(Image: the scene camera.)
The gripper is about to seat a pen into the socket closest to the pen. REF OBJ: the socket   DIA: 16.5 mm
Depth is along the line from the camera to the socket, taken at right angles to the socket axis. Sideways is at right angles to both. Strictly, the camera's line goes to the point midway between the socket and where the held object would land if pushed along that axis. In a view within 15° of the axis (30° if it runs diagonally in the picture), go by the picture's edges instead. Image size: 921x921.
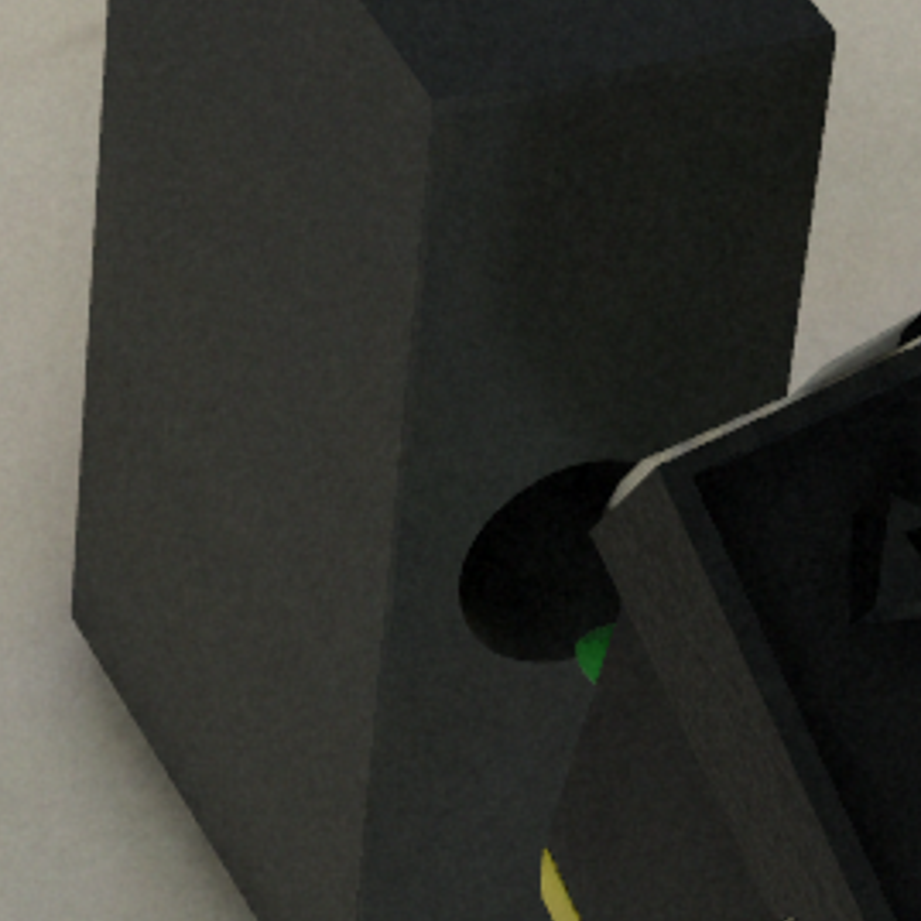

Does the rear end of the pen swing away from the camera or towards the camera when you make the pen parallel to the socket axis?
Away
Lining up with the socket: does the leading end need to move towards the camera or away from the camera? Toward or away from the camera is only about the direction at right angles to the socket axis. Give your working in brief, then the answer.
Leading end at [599, 633], socket at [574, 562]
Gap along the axis ≈ 3.7 mm
Pushed straight in, it lands at [576, 599]
Its miss has a component of 32.4 px away from the camera
Scale that way ≈ 10.61 px/mm
Offset = 32.4 / 10.61 = 3.1 mm
=> Towards
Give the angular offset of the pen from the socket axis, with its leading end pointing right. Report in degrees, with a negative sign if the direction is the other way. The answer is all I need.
-11
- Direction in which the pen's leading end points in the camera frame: [-0.57, -0.48, 0.67]
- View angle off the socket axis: 46°
